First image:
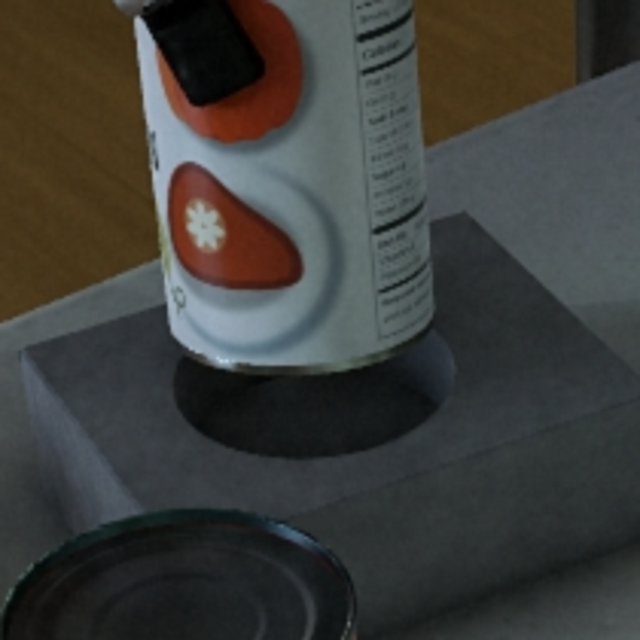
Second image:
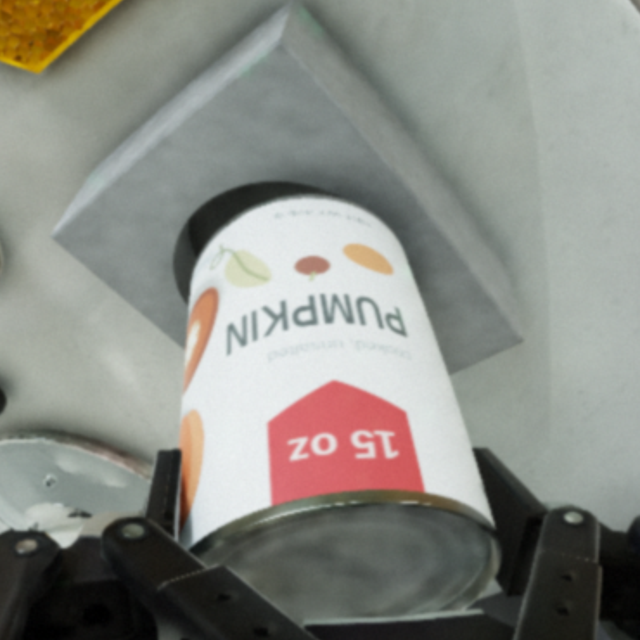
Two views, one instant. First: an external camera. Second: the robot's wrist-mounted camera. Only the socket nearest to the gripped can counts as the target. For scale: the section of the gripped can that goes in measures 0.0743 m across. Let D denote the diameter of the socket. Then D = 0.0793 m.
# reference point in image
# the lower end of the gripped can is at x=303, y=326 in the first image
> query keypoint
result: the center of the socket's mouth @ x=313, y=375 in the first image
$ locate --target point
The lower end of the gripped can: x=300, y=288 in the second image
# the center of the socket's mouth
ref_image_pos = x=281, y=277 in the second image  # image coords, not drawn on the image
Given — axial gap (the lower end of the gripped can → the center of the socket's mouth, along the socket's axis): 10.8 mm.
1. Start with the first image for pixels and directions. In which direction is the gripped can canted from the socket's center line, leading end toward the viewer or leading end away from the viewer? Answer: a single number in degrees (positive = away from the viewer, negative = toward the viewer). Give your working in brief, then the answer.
Leading end at x=303, y=326
50 mm back along its center line: x=288, y=154
If it were straight, that would be at x=287, y=168
The difference has a component of 17.0 px away from the viewer
At about 1.86 px/mm, that's 17.0 / 1.86 = 9.1 mm
Its tail end leans asin(9.1 / 50) = 10° that way, so its leading end points toward the viewer
=> -10

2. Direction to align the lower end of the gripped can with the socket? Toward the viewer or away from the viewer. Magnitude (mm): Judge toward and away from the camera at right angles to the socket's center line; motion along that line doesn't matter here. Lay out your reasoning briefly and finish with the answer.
The first image: leading end at x=303, y=326, socket at x=313, y=375
The second image: leading end at x=300, y=288, socket at x=281, y=277
Let g be the gap along the axis, d the offset away from the first image's camera, and s the offset to the right in the first image
s ≈ -1.5 mm
In the first image it looks 13.7 mm out along the axis: 0.83 g + 0.56 d = 13.7
In the second image it looks 6.9 mm across the axis (right is positive): 0.89 d + 0.45 s = 6.9
Solving: g = 10.8 mm, d = 8.5 mm
=> Toward, 8.5 mm

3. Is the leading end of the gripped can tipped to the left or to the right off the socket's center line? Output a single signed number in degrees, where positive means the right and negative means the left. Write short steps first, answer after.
Leading end at x=303, y=326
50 mm back along its center line: x=288, y=154
If it were straight, that would be at x=287, y=168
The difference has a component of 2.0 px to the right
At about 3.75 px/mm, that's 2.0 / 3.75 = 0.5 mm
Its tail end leans asin(0.5 / 50) = 1° that way, so its leading end points to the left
=> -1
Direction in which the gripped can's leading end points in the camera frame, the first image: [0.05, 0.89, 0.45]
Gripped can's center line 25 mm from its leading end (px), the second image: x=307, y=337
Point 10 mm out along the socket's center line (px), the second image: x=278, y=295
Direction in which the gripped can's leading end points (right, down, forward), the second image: [-0.01, -0.68, 0.74]
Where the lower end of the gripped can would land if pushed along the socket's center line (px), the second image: x=302, y=269
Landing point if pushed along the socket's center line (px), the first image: x=306, y=358

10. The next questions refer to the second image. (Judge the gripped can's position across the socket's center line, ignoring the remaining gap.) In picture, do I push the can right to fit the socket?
No

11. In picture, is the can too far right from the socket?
Yes
